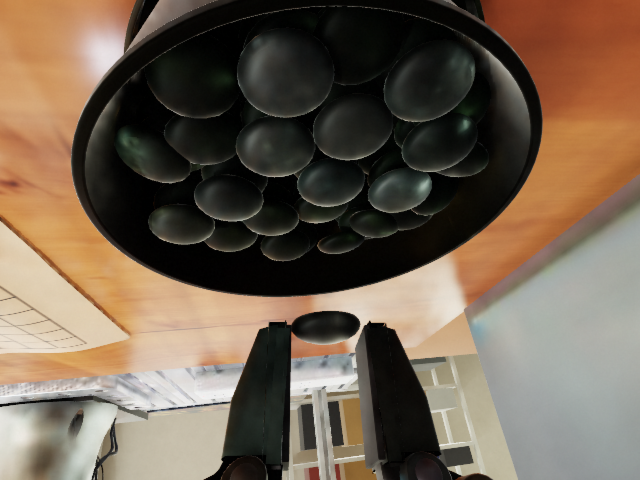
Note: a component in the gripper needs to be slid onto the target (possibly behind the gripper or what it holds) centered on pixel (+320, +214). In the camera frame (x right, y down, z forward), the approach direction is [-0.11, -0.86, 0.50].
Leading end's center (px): [325, 320]
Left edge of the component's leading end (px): [291, 322]
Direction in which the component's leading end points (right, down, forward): [-0.05, -0.87, 0.50]
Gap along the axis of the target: 40 mm
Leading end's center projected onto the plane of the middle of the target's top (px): [311, 212]
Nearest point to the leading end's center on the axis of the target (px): [335, 321]

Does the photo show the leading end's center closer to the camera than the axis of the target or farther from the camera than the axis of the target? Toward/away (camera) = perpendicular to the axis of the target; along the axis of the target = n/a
Closer

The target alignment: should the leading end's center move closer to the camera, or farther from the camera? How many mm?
Farther, 2 mm

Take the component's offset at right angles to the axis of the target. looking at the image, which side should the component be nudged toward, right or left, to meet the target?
right
